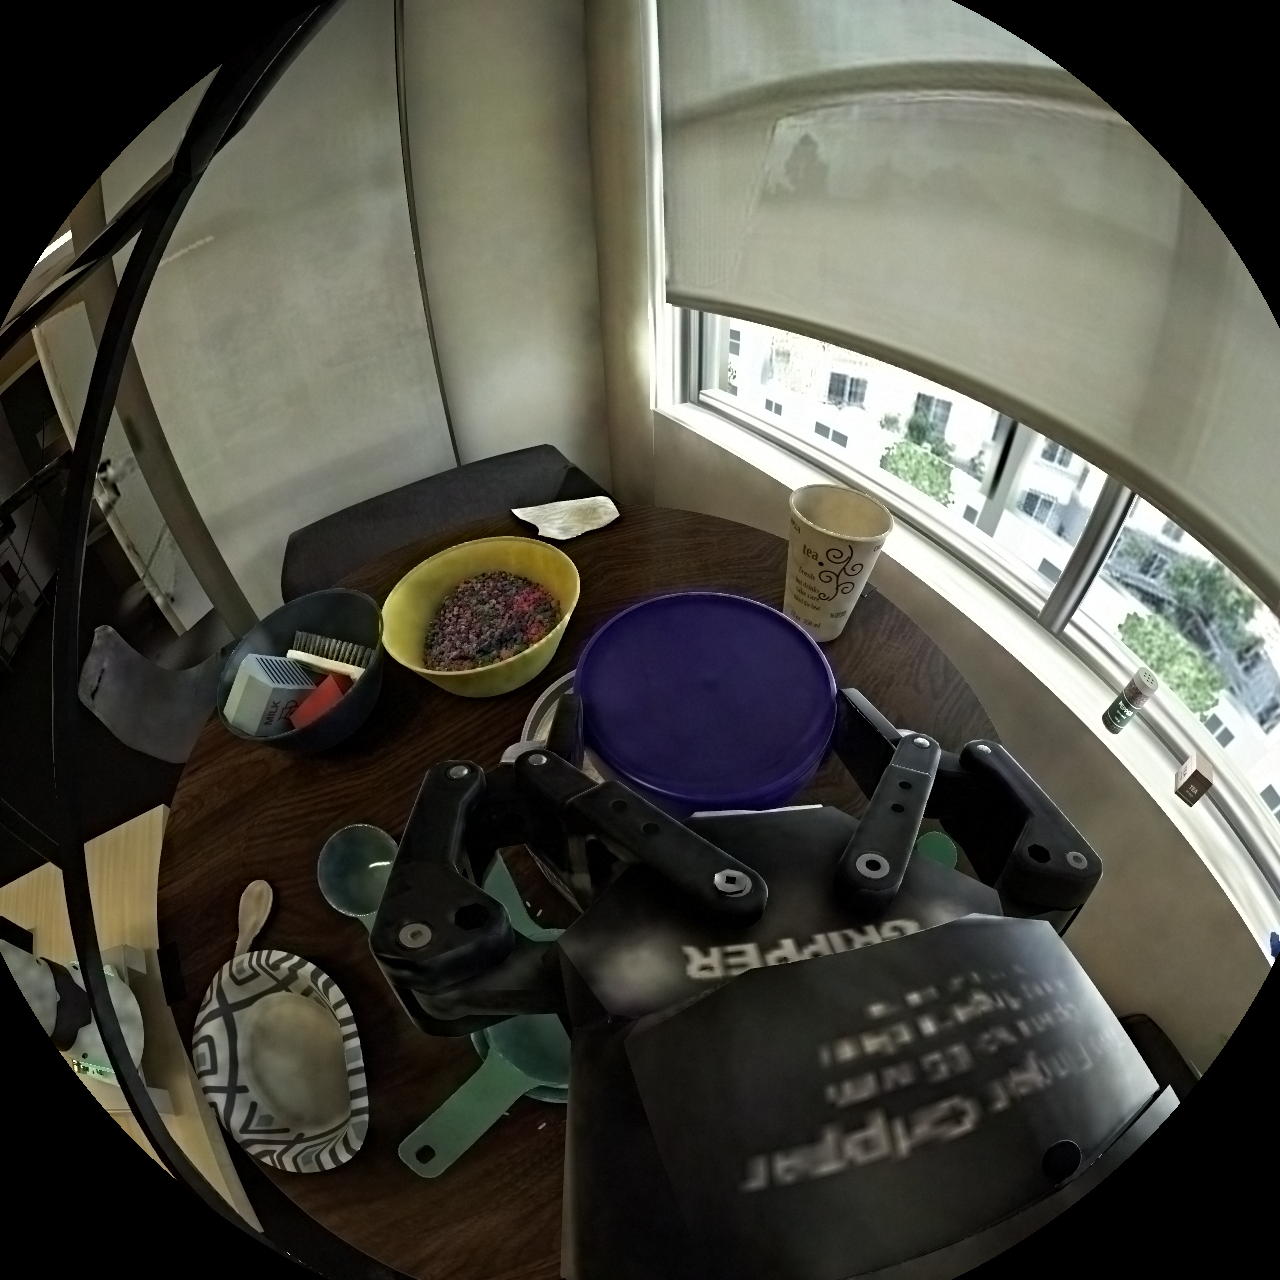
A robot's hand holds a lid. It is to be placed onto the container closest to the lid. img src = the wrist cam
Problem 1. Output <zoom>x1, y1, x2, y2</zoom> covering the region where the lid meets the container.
<zoom>260, 420, 960, 1120</zoom>
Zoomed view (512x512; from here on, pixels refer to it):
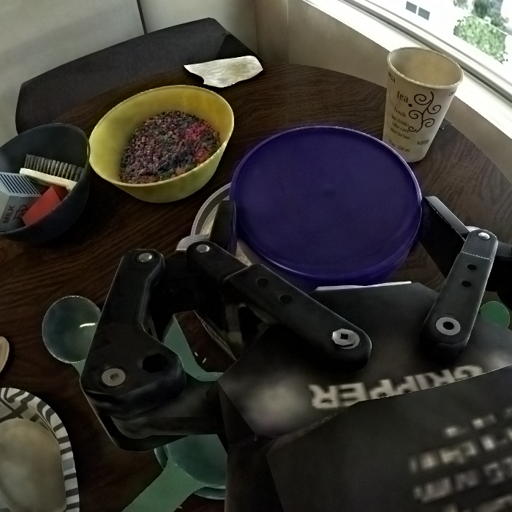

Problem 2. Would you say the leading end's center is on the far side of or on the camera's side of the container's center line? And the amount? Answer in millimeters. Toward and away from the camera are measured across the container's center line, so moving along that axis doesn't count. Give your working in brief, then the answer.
Leading end at (326, 208), container at (271, 232)
Gap along the axis ≈ 15.1 mm
Pushed straight on, it lands at (323, 225)
Its miss has a component of 8.9 px away from the camera
Scale that way ≈ 1.55 px/mm
Offset = 8.9 / 1.55 = 5.7 mm
Answer: 5.7 mm to the far side
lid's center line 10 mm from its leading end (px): (327, 196)
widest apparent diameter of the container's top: 165 px
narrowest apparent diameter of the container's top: 139 px
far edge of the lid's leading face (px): (324, 143)
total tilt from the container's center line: 1 degree
